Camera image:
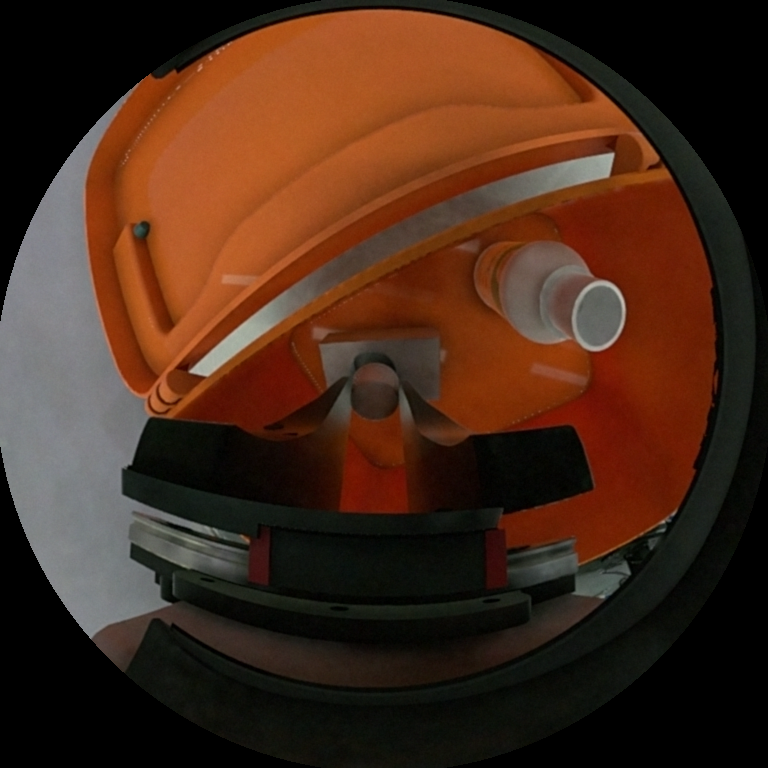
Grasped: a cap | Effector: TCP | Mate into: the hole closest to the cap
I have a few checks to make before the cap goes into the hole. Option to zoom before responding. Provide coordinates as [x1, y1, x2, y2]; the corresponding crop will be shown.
[320, 320, 420, 420]
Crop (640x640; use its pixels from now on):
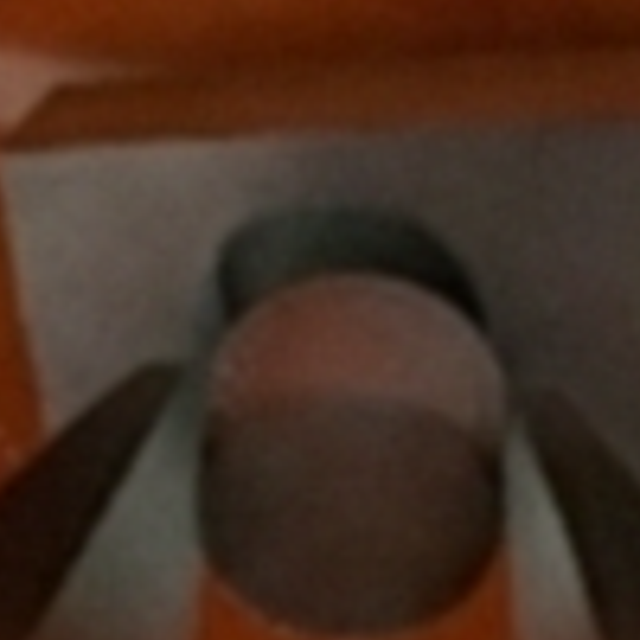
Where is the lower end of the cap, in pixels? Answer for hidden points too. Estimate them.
[355, 407]
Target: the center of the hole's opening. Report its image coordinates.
[337, 336]
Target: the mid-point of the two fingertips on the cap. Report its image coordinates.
[347, 348]
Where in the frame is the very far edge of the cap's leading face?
[318, 525]
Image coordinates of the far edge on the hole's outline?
[299, 459]
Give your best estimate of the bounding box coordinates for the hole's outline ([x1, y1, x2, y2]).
[191, 196, 487, 466]
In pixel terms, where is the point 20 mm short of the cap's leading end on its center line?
[347, 523]
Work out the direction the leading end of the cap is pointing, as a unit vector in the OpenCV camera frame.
[0.01, -0.49, 0.87]
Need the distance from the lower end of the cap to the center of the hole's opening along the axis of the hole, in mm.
5.1 mm
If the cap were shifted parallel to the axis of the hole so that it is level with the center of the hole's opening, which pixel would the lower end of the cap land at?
[362, 383]
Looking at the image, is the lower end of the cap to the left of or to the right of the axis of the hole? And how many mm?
Right, 3.7 mm
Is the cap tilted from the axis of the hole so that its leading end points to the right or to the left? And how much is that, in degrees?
Left, 6°
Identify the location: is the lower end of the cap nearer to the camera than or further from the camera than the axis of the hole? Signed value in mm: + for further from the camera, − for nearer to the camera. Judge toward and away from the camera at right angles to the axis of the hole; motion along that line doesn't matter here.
4.1
